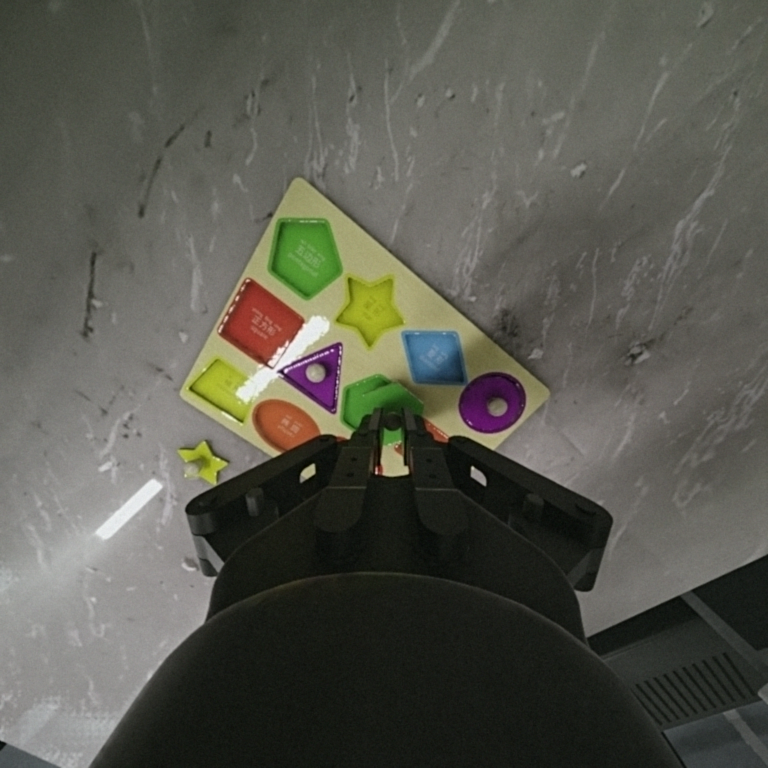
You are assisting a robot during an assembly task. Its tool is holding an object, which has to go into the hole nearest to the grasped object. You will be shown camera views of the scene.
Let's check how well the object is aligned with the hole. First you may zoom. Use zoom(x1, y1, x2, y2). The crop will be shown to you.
zoom(330, 300, 510, 480)
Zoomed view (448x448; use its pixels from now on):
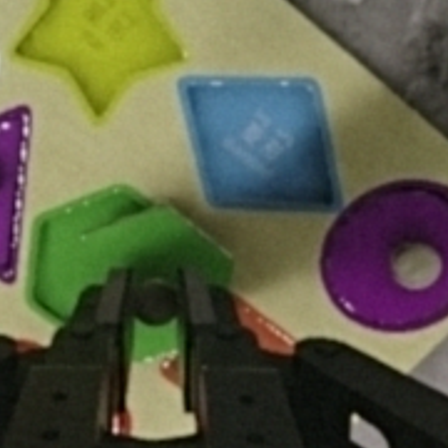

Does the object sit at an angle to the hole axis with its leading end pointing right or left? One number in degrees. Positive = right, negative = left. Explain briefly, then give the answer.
Leading end at [150, 284]
10 mm back along its center line: [150, 299]
If it were straight, that would be at [150, 298]
The difference has a component of 0.0 px left
At about 3.6 px/mm, that's 0.0 / 3.6 = 0.0 mm
Its rear end leans asin(0.0 / 10) = 0° that way
Answer: 0

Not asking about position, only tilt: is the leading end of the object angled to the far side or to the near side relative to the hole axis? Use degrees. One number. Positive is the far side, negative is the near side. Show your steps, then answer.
If it were straight, the object would be seen about 23° from end-on
It's seen about 24° from end-on
Its rear end leans 24 - 23 = 1° to the far side, so its leading end points to the near side
Answer: -1

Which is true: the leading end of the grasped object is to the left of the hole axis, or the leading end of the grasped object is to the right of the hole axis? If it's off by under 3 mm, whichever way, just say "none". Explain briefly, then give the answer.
Leading end at [150, 284], hole at [111, 273]
Gap along the axis ≈ 8.8 mm
Pushed straight in, it lands at [150, 273]
Its miss has a component of 39.6 px right
Scale that way ≈ 3.23 px/mm
Offset = 39.6 / 3.23 = 12.3 mm
Answer: Right
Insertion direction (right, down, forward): [0.04, -0.27, 0.96]
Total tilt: 1°
